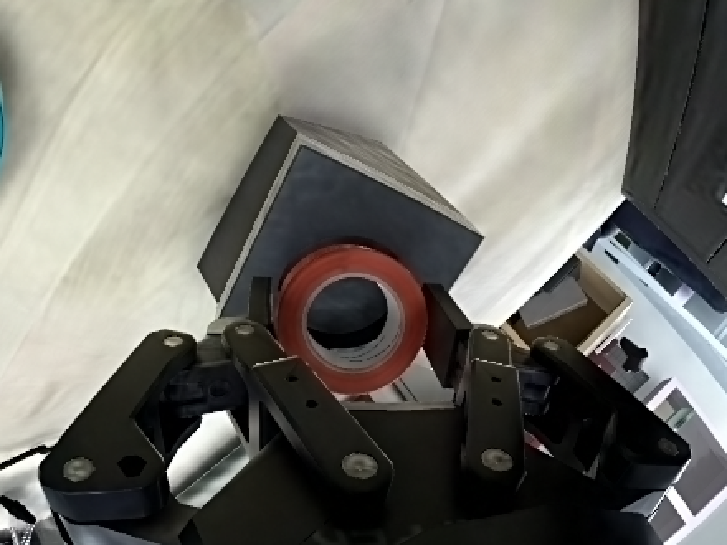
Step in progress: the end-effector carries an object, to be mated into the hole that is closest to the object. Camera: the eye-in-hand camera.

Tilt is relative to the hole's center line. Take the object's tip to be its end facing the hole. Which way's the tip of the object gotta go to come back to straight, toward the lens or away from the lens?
Toward

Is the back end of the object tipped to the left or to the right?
right
